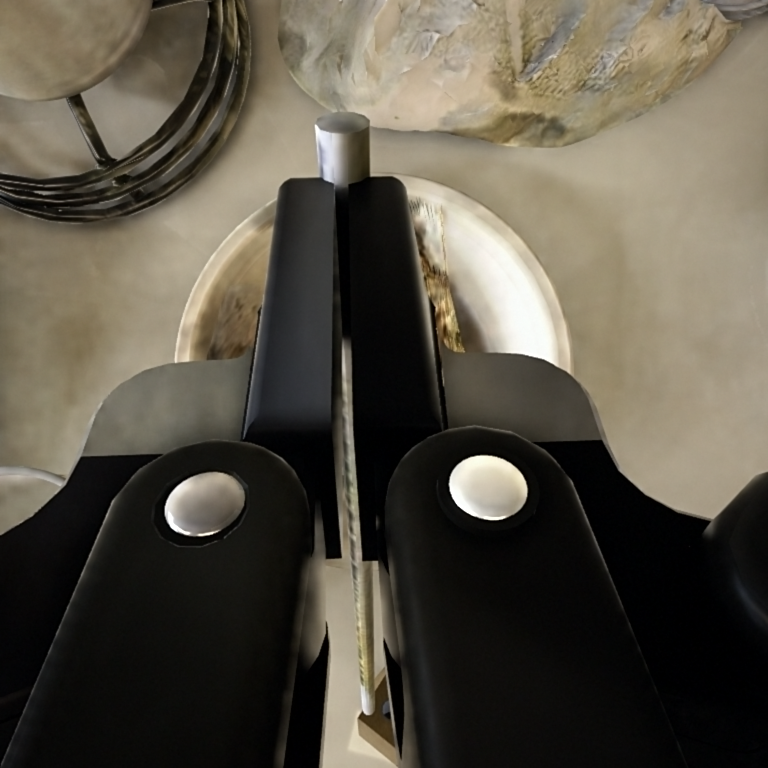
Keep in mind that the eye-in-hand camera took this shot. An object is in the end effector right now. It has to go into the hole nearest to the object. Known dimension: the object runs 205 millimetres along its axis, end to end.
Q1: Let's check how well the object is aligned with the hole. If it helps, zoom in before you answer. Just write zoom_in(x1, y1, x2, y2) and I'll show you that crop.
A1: zoom_in(320, 650, 420, 750)
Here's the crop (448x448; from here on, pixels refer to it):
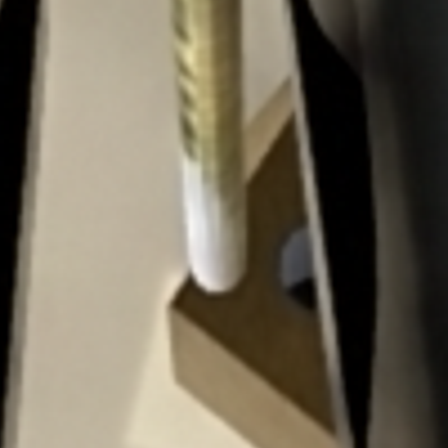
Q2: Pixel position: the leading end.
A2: [218, 261]
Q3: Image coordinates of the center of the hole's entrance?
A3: [319, 267]
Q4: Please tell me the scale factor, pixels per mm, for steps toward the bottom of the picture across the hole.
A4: 13.9
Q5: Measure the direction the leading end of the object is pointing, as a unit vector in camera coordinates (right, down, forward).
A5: [-0.01, 0.70, 0.72]
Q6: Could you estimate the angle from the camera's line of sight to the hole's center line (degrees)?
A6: 10
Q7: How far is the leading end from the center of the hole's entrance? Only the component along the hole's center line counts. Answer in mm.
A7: Can't tell exactly from nearly end-on: probably 1 to 27 mm. A side view would help.
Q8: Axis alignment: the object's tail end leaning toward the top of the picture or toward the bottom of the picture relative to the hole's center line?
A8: Up
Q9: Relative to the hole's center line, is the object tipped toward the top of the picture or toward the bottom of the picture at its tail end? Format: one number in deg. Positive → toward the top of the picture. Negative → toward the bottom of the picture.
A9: 5
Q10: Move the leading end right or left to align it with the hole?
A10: Right
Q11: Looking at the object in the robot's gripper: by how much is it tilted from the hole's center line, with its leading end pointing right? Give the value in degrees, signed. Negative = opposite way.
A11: 1
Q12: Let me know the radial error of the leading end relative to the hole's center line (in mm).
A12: 8.1
